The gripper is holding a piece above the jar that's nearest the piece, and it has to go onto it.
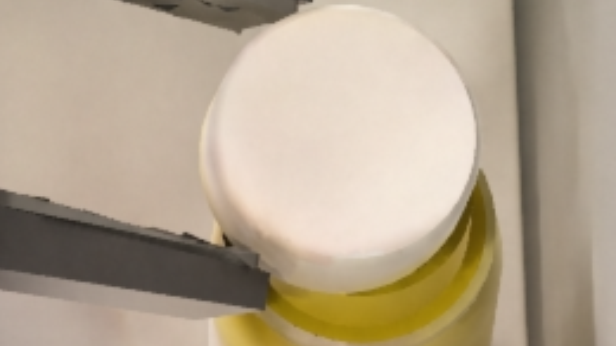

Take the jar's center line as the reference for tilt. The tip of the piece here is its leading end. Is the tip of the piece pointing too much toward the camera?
No
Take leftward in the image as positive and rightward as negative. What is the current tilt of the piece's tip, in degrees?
6°
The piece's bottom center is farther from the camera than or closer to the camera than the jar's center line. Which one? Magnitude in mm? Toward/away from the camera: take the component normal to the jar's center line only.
farther, 1.2 mm
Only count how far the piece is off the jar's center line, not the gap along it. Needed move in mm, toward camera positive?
1.2 mm
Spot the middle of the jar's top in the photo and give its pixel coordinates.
[361, 191]
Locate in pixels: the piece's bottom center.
[334, 162]
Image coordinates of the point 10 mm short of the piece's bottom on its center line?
[344, 141]
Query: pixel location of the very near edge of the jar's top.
[354, 296]
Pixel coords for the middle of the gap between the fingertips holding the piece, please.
[248, 141]
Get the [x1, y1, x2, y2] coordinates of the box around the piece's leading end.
[197, 30, 469, 295]
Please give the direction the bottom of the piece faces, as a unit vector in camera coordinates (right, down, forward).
[-0.16, 0.23, 0.96]
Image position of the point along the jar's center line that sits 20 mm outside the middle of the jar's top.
[367, 127]
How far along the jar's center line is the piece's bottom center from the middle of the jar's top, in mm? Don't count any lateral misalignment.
5.2 mm
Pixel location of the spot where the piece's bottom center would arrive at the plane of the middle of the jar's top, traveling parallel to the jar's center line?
[333, 179]
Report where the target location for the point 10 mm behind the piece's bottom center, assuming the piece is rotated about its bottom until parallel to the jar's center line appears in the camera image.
[336, 130]
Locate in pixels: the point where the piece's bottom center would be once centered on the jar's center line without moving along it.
[363, 174]
